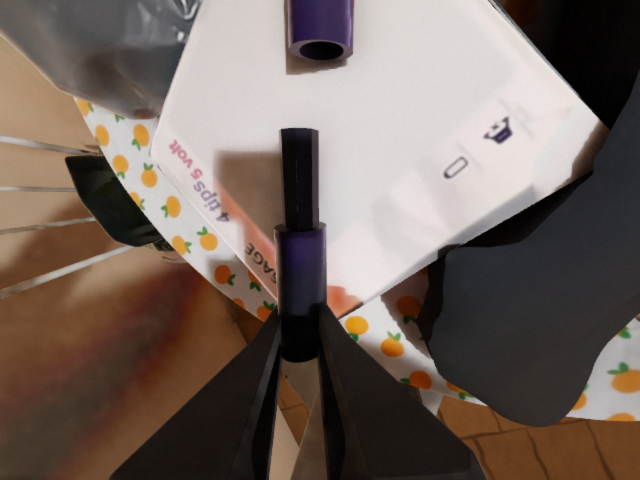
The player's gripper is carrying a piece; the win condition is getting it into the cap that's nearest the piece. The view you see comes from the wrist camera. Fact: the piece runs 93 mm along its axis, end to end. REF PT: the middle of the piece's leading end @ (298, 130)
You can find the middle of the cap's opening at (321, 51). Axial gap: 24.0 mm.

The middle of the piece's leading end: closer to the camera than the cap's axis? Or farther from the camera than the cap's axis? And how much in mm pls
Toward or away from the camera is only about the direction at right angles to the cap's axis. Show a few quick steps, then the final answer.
Leading end at (298, 130), cap at (321, 51)
Gap along the axis ≈ 24.0 mm
Pushed straight in, it lands at (295, 44)
Its miss has a component of 6.6 px closer to the camera
Scale that way ≈ 1.42 px/mm
Offset = 6.6 / 1.42 = 4.6 mm
=> 4.6 mm closer
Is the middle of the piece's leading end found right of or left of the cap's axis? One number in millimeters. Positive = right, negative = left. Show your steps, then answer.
Leading end at (298, 130), cap at (321, 51)
Gap along the axis ≈ 24.0 mm
Pushed straight in, it lands at (295, 44)
Its miss has a component of 25.5 px left
Scale that way ≈ 3.17 px/mm
Offset = 25.5 / 3.17 = 8.0 mm
=> -8.0
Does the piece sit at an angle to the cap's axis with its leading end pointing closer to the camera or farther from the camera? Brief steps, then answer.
If it were straight, the piece would be seen about 84° from end-on
It's seen about 83° from end-on
Its rear end leans 84 - 83 = 1° closer to the camera, so its leading end points farther from the camera
=> farther
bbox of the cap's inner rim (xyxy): [299, 40, 343, 60]
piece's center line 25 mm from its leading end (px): (300, 203)
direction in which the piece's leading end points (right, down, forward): [0.00, -0.95, -0.31]
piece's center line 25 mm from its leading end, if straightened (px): (300, 203)
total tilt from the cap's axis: 2°
